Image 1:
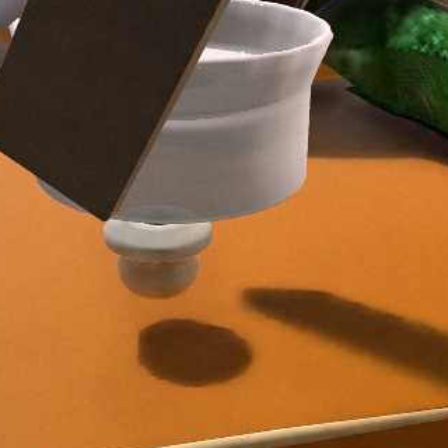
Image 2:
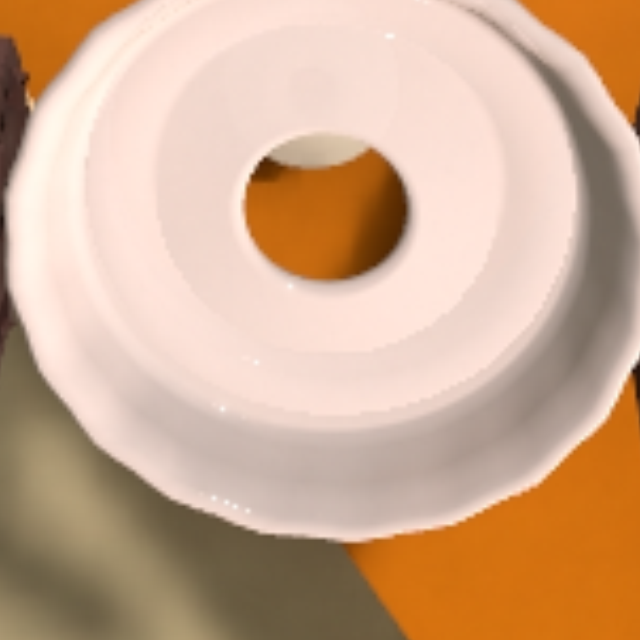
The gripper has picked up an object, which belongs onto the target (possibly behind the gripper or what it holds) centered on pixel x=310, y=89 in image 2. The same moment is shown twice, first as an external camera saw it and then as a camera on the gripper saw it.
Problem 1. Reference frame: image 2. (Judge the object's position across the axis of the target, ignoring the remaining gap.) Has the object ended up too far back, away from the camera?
Yes

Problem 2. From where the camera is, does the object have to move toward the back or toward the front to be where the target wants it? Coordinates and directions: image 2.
front

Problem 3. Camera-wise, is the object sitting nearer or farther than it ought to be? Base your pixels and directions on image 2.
farther

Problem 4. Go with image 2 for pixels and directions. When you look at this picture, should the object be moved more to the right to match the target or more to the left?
left

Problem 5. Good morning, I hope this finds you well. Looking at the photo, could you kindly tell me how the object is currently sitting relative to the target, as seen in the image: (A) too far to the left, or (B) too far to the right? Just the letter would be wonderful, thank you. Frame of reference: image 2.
B

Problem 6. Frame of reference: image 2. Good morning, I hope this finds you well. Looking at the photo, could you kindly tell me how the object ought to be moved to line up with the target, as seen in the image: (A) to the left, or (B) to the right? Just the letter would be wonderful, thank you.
A
